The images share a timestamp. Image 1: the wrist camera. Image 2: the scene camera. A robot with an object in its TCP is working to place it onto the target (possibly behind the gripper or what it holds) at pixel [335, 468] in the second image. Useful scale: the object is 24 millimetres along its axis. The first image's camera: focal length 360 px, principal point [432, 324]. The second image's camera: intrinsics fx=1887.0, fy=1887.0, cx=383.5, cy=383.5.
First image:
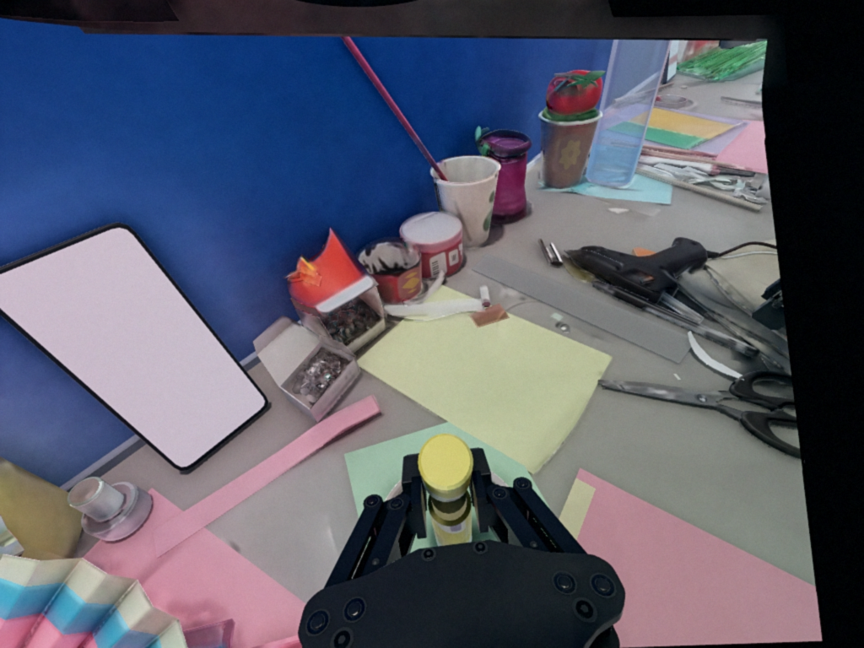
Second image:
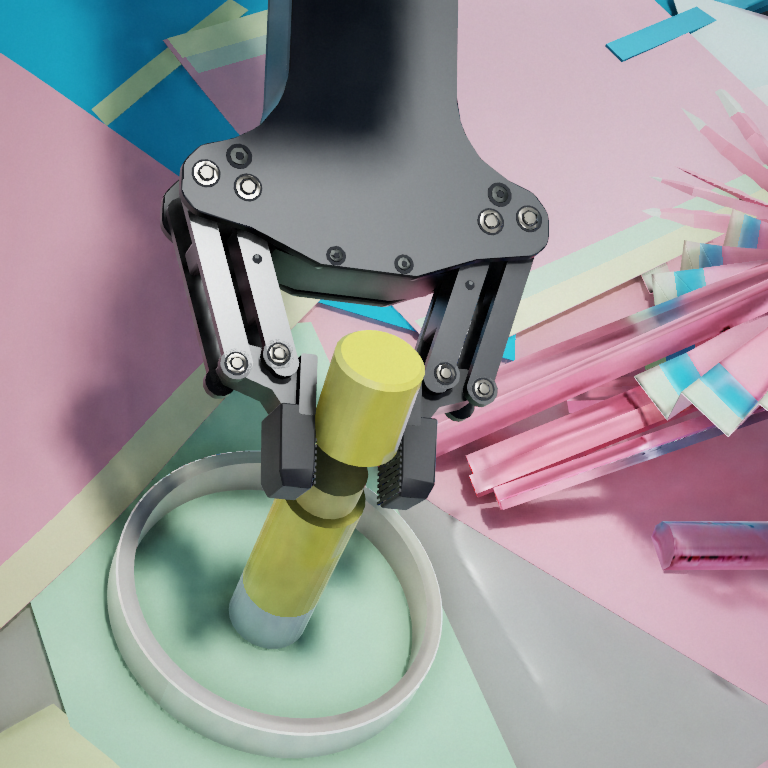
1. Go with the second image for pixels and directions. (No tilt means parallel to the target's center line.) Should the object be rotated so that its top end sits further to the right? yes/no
yes
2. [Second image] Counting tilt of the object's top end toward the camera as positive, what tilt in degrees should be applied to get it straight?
8°
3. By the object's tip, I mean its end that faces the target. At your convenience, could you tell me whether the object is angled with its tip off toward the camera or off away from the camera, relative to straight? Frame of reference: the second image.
Toward
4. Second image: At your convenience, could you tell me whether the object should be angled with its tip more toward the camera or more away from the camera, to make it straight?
Away
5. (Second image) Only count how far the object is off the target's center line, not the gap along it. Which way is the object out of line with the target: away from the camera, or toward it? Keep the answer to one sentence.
It is out of line toward the camera.
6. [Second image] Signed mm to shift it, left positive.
0.9 mm
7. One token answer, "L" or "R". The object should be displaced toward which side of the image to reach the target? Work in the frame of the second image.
L
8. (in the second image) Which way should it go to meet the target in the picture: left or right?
Left
